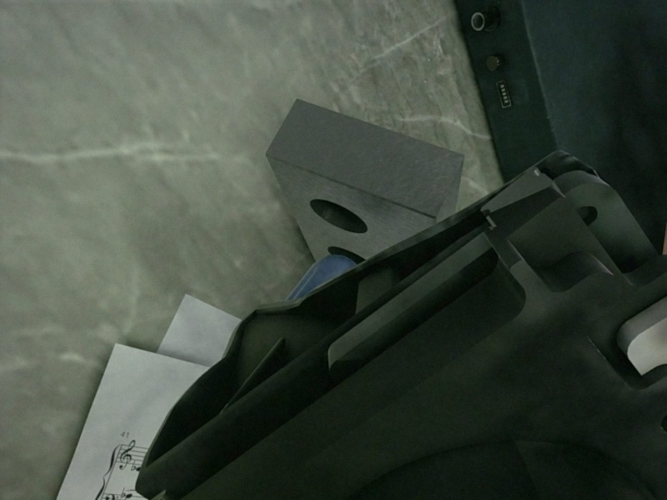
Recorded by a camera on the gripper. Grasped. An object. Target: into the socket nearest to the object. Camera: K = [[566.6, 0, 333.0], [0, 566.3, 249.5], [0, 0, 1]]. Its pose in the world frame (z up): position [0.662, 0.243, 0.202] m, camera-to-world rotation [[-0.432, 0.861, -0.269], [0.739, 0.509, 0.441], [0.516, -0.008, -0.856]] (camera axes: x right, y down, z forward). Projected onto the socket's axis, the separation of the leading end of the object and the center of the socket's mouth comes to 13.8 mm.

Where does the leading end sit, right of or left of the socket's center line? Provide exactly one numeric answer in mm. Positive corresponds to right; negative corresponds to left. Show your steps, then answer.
Leading end at (350, 264), socket at (338, 216)
Gap along the axis ≈ 13.8 mm
Pushed straight in, it lands at (367, 230)
Its miss has a component of 32.1 px right
Scale that way ≈ 2.84 px/mm
Offset = 32.1 / 2.84 = 11.3 mm
Answer: 11.3

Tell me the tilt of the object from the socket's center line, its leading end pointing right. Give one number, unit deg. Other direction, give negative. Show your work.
Leading end at (350, 264)
10 mm back along its center line: (333, 287)
If it were straight, that would be at (338, 290)
The difference has a component of 5.3 px left
At about 2.94 px/mm, that's 5.3 / 2.94 = 1.8 mm
Its back end leans asin(1.8 / 10) = 10° that way, so its leading end points right
Answer: 10

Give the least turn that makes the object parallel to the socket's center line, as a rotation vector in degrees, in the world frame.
[0, -3, 10]

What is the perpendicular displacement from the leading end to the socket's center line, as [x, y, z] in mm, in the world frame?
[0.0, -9.9, -5.5]

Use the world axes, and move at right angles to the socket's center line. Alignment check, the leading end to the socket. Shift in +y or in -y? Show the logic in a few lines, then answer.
Move right ≈ -11.3 mm, along [0.00, 0.88, 0.47]
Move away from the camera ≈ 0.2 mm, along [0.00, 0.47, -0.88]
y: -11.3 × 0.88 + 0.2 × 0.47 = -9.9 mm
Answer: -y

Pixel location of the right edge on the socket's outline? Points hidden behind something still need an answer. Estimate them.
(367, 231)

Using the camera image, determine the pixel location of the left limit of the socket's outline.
(309, 202)

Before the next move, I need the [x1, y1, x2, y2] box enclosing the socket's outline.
[310, 199, 367, 233]

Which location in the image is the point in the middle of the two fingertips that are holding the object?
(301, 330)

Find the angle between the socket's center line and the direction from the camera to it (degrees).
71 deg

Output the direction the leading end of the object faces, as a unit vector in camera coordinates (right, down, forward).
[0.58, -0.76, 0.30]
